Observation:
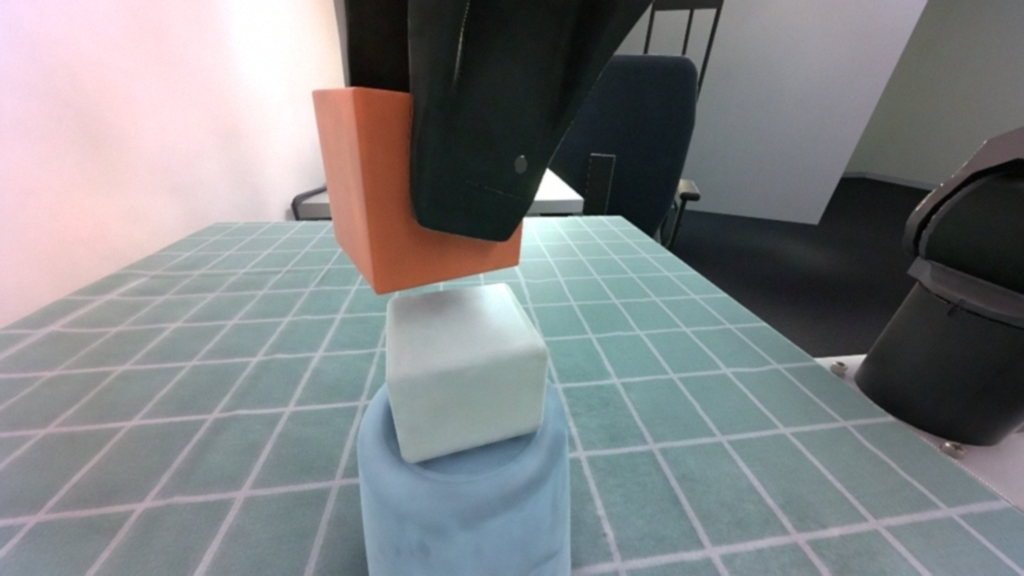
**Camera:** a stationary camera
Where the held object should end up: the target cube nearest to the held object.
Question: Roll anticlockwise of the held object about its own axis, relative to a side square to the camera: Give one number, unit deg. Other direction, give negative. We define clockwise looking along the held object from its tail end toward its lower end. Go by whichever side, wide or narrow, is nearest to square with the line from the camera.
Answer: 23

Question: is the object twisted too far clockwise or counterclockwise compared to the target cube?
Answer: counterclockwise

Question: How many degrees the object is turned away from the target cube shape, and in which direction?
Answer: 19° counterclockwise

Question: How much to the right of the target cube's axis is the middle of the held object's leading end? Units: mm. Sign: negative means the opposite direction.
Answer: -7

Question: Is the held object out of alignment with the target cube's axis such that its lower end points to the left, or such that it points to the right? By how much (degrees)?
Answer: Left, 4°

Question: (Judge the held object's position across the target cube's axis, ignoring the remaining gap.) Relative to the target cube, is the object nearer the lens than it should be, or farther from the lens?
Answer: Farther

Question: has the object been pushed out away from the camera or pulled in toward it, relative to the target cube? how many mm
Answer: pushed out away from the camera, 15 mm

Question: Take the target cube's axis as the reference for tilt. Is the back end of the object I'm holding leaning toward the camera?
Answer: No.

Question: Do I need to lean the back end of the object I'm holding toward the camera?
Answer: Yes.

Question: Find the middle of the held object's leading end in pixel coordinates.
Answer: (425, 254)

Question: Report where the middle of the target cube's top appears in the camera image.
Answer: (460, 318)

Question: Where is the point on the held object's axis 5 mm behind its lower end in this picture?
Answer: (424, 235)

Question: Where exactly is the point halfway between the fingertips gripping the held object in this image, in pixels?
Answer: (417, 206)

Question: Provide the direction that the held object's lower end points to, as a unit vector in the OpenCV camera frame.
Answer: [-0.08, 0.89, 0.44]

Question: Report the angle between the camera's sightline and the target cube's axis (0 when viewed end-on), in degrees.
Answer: 56°

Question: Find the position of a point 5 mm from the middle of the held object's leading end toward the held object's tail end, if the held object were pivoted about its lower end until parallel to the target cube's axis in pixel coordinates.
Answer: (423, 235)

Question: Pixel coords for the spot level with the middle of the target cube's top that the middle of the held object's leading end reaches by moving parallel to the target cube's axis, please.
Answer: (429, 290)
